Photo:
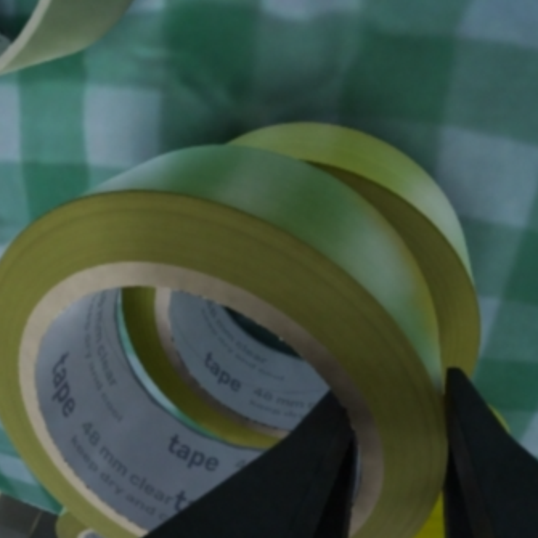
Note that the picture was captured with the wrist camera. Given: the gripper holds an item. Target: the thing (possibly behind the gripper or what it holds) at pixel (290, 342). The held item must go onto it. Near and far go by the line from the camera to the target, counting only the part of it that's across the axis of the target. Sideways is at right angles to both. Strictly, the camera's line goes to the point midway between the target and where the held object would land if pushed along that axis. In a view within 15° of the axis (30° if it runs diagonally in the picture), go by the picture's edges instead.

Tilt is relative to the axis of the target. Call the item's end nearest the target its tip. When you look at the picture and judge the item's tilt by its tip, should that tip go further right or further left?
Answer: The tip should go further left.
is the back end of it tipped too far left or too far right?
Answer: left
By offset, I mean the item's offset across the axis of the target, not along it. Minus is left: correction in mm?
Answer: 14.0 mm
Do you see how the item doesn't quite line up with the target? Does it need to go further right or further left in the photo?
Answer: It needs to go further right.
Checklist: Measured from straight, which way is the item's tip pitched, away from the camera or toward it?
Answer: The tip is pitched 5° away from the camera.
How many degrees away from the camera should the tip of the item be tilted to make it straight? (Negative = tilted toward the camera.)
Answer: -5°
